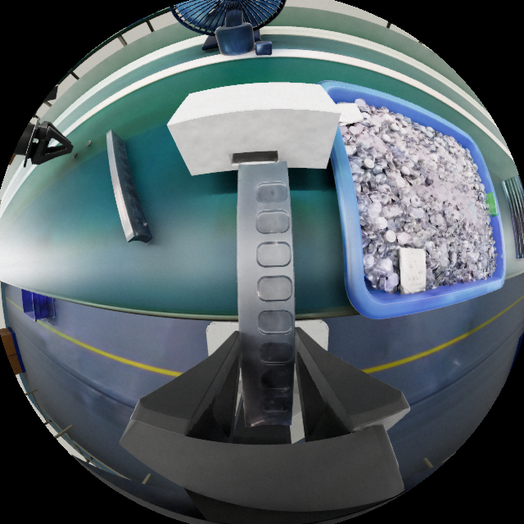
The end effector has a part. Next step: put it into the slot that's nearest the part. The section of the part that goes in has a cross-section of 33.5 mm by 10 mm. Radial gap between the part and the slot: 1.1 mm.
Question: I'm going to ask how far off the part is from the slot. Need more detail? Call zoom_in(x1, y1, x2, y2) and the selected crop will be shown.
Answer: zoom_in(160, 110, 380, 330)
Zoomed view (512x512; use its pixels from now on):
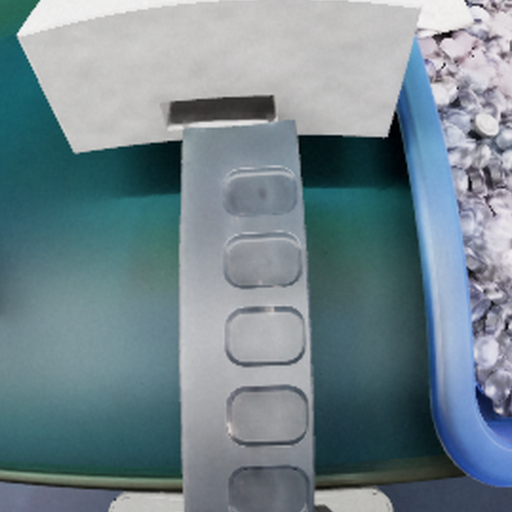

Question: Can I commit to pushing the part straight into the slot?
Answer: Not yet. Swing the part's tail end 13° to the near side, pivoting on its leading end. Twist it 4° clockwise, as seen from its tail end. Shift the part 6.4 mm left and 1.8 mm to the near side. Then guide it straight in.

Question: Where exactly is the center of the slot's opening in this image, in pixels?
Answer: (219, 112)

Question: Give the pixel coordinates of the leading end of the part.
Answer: (240, 130)

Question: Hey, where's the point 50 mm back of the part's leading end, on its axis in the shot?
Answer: (245, 286)

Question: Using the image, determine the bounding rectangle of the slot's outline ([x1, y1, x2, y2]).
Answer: [159, 95, 277, 130]

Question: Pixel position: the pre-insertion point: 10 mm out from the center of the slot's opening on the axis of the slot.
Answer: (219, 133)

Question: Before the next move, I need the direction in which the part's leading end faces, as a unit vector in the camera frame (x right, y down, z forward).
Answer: [-0.02, -0.99, 0.10]

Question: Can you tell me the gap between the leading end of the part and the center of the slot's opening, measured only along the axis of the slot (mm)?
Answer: 6.8 mm

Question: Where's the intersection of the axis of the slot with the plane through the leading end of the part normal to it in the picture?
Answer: (219, 126)

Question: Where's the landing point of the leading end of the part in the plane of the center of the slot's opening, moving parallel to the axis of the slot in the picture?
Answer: (240, 116)
